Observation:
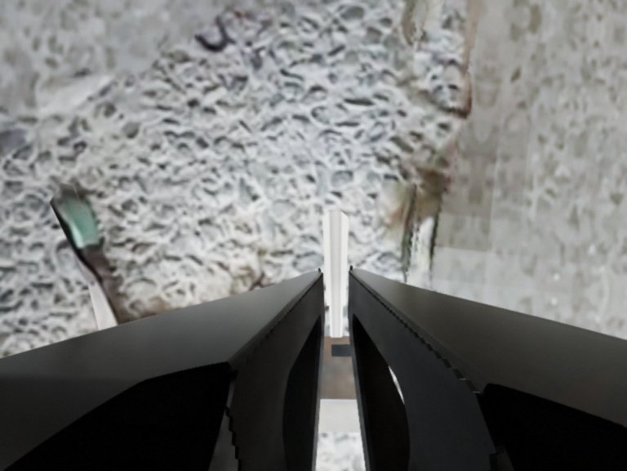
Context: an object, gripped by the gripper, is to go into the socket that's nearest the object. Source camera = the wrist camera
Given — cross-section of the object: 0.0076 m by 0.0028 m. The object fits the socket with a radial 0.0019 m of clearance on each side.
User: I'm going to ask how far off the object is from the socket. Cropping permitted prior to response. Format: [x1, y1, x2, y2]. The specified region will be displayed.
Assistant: [270, 270, 390, 390]
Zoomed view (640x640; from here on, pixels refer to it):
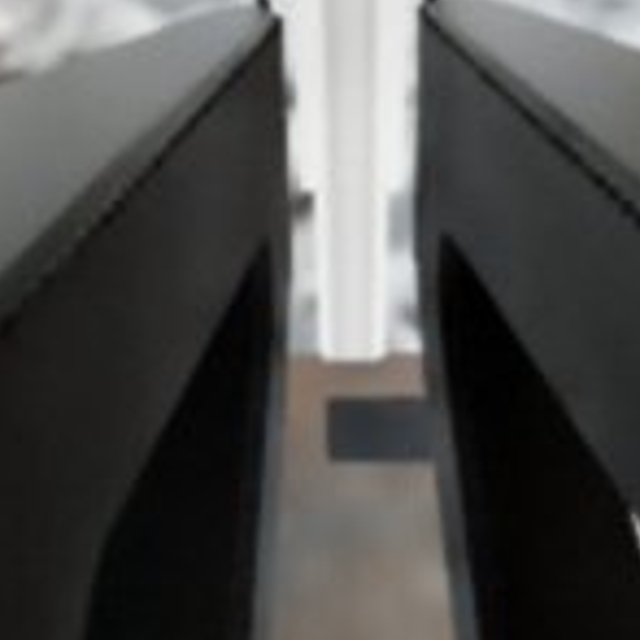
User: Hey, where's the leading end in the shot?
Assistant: [351, 344]
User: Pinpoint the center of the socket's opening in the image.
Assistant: [384, 429]
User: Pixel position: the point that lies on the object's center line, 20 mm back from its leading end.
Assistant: [350, 206]
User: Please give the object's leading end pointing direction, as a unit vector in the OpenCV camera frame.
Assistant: [0.06, 0.80, 0.60]
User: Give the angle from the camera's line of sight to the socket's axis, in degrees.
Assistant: 29.1
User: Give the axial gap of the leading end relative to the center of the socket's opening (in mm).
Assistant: 19
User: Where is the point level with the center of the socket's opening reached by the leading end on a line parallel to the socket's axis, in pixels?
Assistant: [353, 457]
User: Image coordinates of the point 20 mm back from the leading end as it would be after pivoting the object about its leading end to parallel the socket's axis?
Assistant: [349, 195]
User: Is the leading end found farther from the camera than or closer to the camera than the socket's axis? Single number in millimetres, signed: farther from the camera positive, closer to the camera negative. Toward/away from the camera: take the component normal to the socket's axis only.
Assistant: -3
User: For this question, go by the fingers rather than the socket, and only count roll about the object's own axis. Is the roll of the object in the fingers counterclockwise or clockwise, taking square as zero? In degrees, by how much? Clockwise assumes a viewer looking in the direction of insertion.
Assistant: 0.8 deg counterclockwise
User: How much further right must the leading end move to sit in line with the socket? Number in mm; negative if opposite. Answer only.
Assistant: +3
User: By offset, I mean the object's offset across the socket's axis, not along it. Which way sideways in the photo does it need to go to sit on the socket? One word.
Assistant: right
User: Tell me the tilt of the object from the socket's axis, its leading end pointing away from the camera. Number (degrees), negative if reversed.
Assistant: +2.9
